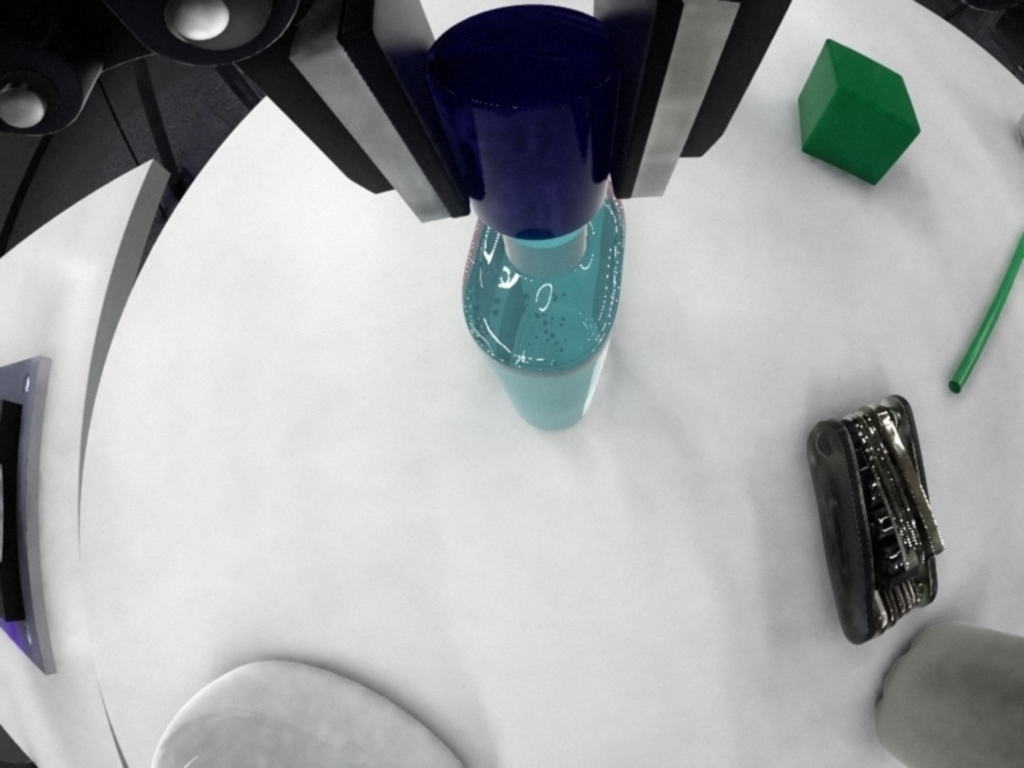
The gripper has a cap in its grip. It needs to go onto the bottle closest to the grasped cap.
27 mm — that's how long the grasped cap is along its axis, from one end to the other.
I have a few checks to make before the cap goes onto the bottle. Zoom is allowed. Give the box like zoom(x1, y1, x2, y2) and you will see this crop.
zoom(310, 0, 740, 430)
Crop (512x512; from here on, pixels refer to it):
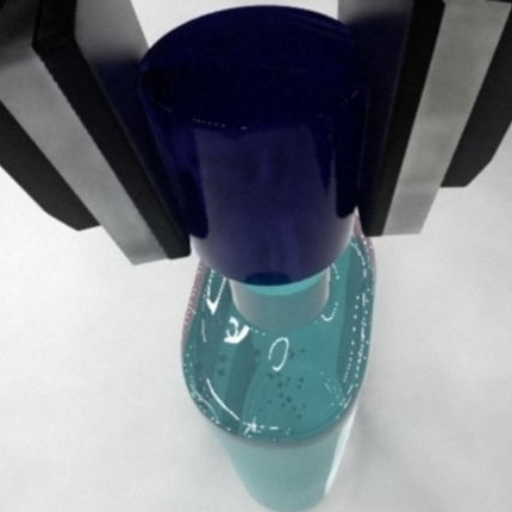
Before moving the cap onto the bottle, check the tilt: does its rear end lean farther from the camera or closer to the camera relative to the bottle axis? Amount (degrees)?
0°
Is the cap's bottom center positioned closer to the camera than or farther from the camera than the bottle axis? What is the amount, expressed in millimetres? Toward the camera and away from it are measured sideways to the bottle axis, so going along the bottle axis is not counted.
farther, 1.9 mm
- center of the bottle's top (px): [281, 287]
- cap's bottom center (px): [270, 219]
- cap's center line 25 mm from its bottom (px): [255, 68]
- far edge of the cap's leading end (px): [264, 162]
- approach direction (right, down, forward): [0.11, 0.22, 0.97]
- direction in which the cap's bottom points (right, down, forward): [0.10, 0.23, 0.97]
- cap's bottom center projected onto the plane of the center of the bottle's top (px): [275, 277]
